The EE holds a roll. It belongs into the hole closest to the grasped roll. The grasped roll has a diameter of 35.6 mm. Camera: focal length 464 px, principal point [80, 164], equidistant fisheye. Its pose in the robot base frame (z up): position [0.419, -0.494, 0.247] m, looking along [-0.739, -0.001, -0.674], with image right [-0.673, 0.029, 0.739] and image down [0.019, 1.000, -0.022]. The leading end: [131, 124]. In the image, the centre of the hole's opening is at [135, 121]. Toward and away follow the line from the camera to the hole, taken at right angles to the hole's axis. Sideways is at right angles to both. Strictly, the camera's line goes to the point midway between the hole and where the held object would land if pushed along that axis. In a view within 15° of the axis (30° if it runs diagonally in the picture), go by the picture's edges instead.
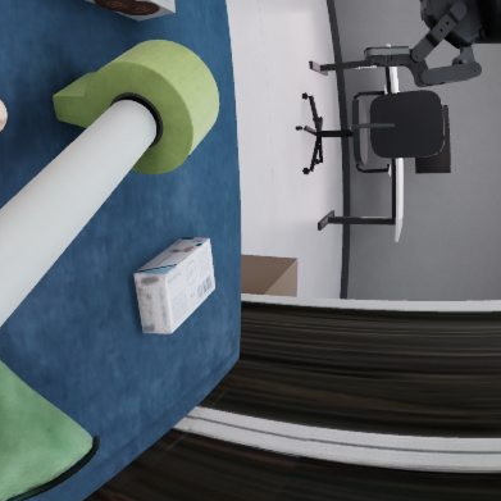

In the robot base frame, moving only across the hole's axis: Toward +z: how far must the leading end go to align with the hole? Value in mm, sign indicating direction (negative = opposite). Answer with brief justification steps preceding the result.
Move toward the bottom of the picture ≈ 0.0 mm, along [-0.43, 0.77, 0.48]
Move away from the viewer ≈ -0.9 mm, along [-0.23, 0.42, -0.88]
z: 0.0 × 0.48 + -0.9 × -0.88 = 0.8 mm
=> 0.8
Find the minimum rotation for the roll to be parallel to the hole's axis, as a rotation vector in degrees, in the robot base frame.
[-3, 6, 0]
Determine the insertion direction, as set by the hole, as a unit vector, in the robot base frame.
[-0.87, -0.49, 0.00]
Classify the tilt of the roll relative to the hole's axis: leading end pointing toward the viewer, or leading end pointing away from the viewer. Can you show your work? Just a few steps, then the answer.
If it were straight, the roll would be seen about 42° from end-on
It's seen about 36° from end-on
Its back end leans 42 - 36 = 6° toward the viewer, so its leading end points away from the viewer
=> away
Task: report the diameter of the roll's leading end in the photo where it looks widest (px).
54 px
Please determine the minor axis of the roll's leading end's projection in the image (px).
43 px
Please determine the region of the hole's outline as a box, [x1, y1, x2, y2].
[112, 95, 160, 145]
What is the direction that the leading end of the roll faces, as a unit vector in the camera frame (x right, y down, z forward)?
[0.49, -0.50, 0.72]
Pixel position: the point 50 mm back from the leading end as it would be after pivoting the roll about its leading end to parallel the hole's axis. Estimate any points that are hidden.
[88, 163]
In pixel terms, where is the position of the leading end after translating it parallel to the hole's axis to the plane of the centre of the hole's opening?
[134, 121]
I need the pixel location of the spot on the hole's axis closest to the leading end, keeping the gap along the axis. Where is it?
[132, 124]
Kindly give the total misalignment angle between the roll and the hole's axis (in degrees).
6 deg
